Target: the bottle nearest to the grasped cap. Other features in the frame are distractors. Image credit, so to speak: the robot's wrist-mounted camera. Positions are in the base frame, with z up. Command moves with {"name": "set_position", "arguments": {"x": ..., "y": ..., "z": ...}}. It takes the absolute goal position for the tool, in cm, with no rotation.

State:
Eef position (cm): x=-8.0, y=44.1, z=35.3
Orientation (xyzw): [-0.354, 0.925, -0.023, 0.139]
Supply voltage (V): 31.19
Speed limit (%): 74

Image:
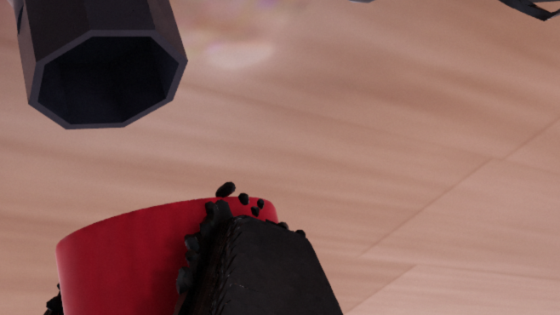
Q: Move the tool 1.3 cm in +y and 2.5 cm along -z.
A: {"name": "set_position", "arguments": {"x": -8.0, "y": 45.4, "z": 32.8}}
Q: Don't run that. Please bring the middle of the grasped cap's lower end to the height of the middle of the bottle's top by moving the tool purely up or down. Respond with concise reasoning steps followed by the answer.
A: Now at x=-8.0, y=44.1, z=35.3
Move by x=0.0, y=0.0, z=-2.8
x: -8.0 + 0.0 = -8.0
y: 44.1 + 0.0 = 44.1
z: 35.3 - 2.8 = 32.5
So: {"name": "set_position", "arguments": {"x": -8.0, "y": 44.1, "z": 32.5}}
